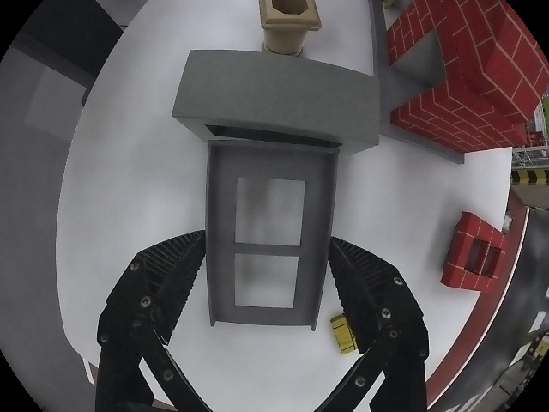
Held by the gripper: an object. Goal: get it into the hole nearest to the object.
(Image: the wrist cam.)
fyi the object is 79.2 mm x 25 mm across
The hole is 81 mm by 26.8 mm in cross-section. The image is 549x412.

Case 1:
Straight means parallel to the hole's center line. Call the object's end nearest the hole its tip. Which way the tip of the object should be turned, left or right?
It should be turned to the right.
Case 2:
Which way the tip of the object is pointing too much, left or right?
It points too much to the left.
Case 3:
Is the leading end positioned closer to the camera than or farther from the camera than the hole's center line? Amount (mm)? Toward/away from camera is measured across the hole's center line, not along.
Hard to tell from this view: somewhere between 0 mm and 11 mm farther. A closer look or another angle would help.
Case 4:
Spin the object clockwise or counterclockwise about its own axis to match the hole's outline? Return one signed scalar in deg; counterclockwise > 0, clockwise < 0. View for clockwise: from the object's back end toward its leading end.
-1
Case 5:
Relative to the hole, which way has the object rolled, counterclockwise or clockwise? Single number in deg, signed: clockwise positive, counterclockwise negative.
-1
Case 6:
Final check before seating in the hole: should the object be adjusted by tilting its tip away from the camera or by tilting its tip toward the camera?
It should be adjusted by tilting its tip 4° away from the camera.
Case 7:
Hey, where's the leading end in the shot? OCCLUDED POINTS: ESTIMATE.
(273, 145)
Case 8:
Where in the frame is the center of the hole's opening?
(273, 137)
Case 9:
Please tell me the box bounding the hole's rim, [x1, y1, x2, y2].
[204, 124, 343, 151]
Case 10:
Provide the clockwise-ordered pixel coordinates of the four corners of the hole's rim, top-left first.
(204, 124), (343, 143), (329, 151), (214, 135)
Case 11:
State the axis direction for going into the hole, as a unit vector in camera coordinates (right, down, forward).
[0.13, -0.99, -0.07]
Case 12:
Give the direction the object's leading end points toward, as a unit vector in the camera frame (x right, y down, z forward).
[0.06, -0.99, -0.14]
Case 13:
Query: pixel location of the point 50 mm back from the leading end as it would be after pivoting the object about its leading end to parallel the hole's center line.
(263, 222)
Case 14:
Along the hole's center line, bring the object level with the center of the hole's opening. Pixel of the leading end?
(274, 139)
